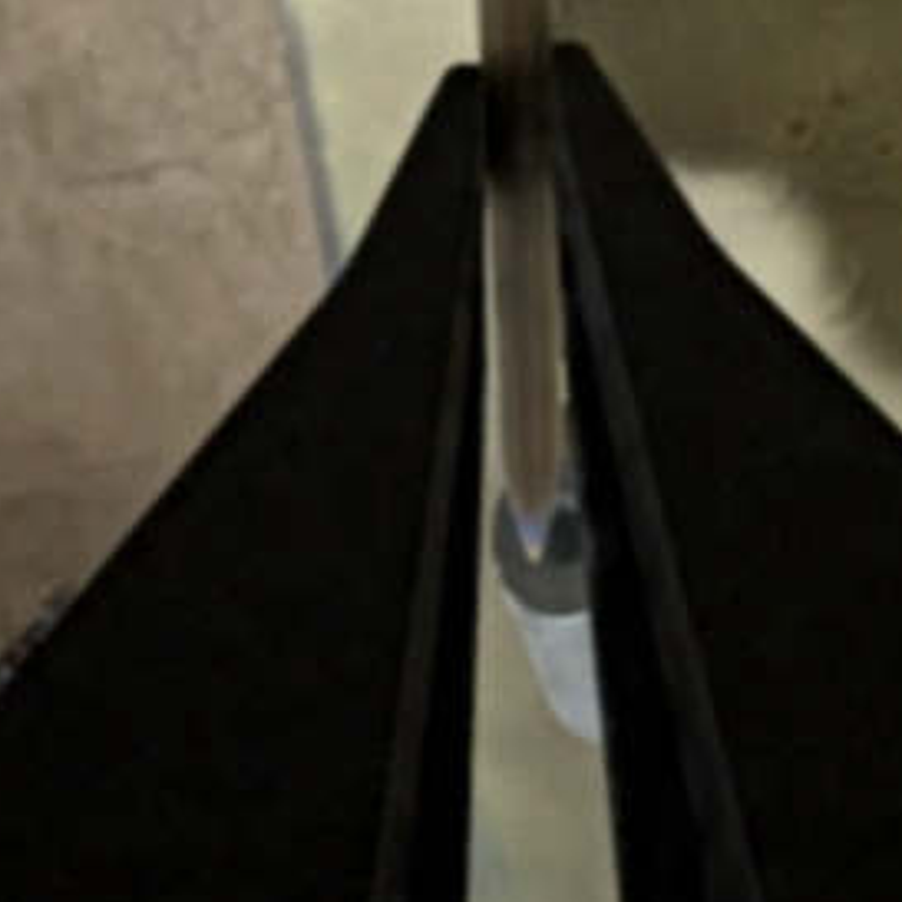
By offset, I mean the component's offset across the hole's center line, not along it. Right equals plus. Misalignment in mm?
-4 mm
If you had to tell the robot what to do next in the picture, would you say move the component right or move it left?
I'd say move it right.
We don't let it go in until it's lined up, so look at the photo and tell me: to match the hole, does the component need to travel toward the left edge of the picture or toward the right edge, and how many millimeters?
Toward the right edge, 4 mm
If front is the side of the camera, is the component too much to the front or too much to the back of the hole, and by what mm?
Too much to the front, 3 mm.
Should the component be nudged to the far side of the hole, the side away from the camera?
Yes
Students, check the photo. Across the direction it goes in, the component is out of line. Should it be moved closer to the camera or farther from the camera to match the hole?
Farther
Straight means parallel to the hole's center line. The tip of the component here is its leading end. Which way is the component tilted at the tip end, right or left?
Left
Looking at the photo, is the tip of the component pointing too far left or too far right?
It's pointing too far left.
